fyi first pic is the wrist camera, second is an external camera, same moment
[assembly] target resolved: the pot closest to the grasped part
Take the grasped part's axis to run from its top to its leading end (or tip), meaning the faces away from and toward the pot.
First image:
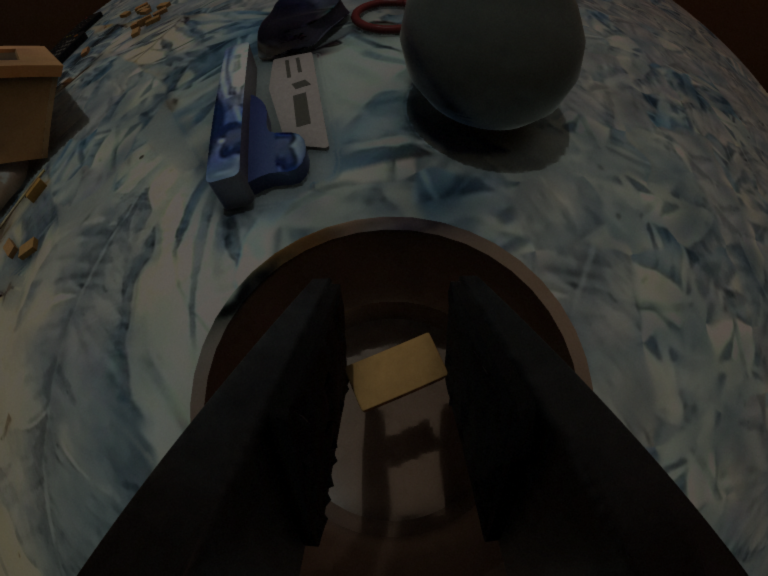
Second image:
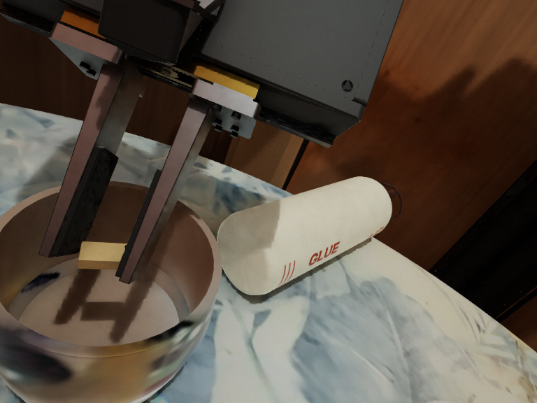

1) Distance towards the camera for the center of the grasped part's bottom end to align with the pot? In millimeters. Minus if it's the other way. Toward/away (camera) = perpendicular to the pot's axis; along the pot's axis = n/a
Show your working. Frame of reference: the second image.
Leading end at (105, 260), pot at (115, 250)
Gap along the axis ≈ 0.7 mm
Pushed straight in, it lands at (105, 261)
Its miss has a component of 11.4 px closer to the camera
Scale that way ≈ 1.76 px/mm
Offset = 11.4 / 1.76 = 6.5 mm
Final answer: -6.5
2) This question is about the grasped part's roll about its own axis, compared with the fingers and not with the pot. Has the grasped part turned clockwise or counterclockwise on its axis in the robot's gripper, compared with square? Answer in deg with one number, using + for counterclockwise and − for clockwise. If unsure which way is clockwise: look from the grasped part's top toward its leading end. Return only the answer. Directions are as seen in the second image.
22
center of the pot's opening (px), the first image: (391, 408)
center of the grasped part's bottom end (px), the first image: (396, 375)
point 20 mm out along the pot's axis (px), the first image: (390, 400)
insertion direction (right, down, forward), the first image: [0.03, 0.38, 0.93]
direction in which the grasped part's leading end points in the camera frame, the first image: [0.02, 0.38, 0.92]
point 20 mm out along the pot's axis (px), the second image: (120, 219)
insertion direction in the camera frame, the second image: [-0.35, 0.74, 0.58]
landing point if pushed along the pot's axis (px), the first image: (396, 375)
